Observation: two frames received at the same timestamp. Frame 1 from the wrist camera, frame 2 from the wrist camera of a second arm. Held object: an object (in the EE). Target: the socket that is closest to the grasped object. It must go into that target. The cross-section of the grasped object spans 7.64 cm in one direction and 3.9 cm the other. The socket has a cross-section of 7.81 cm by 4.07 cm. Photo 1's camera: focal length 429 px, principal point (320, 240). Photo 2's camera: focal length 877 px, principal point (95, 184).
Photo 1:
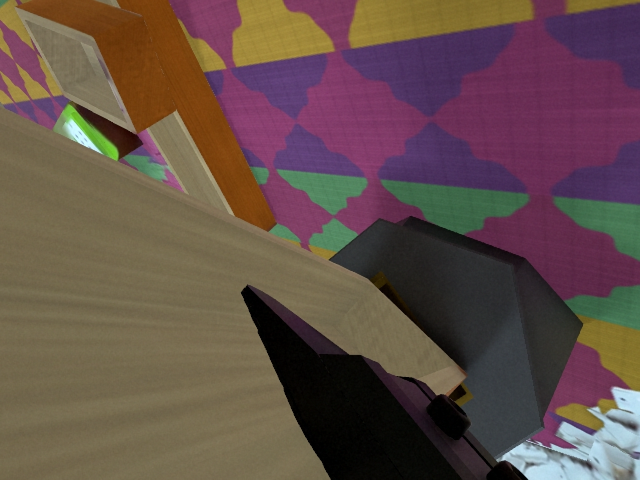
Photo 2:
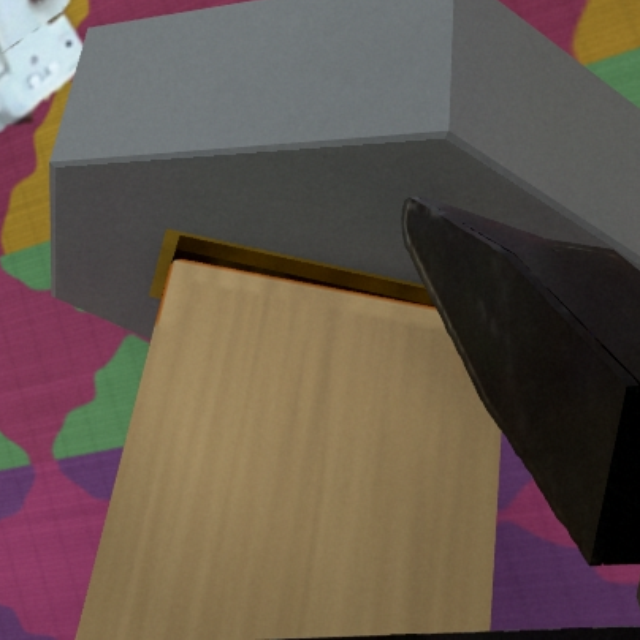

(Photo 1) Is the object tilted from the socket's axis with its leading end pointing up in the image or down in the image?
Up
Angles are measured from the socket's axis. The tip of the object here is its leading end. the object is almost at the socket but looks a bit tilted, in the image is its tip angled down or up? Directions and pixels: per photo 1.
its tip is angled up.
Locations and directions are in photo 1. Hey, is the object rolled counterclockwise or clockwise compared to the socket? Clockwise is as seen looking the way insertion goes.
Counterclockwise
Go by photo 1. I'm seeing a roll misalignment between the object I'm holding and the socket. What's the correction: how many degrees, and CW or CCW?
10° CW
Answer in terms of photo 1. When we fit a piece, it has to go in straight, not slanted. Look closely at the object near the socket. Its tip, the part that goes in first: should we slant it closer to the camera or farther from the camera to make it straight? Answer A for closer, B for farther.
A
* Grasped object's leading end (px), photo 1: (390, 348)
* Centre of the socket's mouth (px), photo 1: (393, 351)
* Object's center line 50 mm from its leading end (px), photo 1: (364, 349)
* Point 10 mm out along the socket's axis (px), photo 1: (387, 351)
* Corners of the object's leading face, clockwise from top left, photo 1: (367, 278), (468, 374), (417, 427), (324, 325)
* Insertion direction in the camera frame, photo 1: [0.43, 0.24, 0.87]
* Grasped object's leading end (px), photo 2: (324, 317)
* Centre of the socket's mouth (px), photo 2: (321, 301)
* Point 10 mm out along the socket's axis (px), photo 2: (317, 338)
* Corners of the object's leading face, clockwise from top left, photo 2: (173, 256), (506, 319), (466, 374), (181, 315)
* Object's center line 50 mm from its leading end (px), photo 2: (292, 521)
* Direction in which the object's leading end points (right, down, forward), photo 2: [0.26, -0.85, 0.45]
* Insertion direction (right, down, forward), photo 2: [0.22, -0.86, 0.47]
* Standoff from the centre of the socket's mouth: 0.36 cm
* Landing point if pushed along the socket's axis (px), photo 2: (326, 304)
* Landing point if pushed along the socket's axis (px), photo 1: (392, 348)
